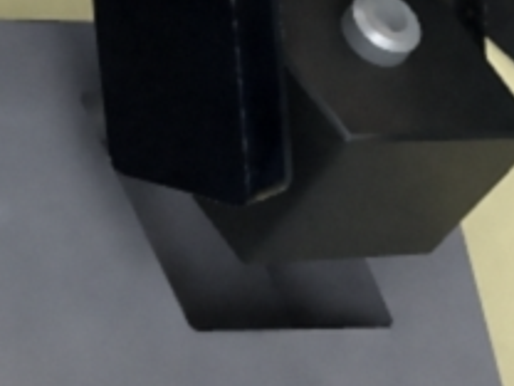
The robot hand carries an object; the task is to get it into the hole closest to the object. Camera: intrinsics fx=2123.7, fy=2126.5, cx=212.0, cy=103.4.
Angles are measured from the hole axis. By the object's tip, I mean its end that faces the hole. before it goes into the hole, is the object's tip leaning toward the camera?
no

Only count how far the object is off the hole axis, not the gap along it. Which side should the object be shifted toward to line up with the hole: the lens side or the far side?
the lens side

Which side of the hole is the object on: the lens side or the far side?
the far side

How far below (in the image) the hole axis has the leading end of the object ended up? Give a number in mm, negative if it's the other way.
-1.8

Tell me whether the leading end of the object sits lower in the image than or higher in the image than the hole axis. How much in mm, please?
1.8 mm higher

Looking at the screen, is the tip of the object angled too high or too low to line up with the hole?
Too low

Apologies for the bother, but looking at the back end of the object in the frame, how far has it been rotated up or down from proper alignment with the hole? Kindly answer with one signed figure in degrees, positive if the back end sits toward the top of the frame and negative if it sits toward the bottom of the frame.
+16.0°

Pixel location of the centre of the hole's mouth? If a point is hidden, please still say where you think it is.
(241, 213)

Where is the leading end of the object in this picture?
(275, 178)

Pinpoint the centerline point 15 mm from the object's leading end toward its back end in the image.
(337, 103)

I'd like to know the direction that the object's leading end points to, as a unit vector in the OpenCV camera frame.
[-0.42, 0.56, 0.71]

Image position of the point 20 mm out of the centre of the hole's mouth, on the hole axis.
(353, 157)

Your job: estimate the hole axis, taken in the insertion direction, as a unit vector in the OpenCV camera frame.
[-0.59, 0.34, 0.74]

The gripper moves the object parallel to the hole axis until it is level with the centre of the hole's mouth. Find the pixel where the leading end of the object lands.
(241, 196)
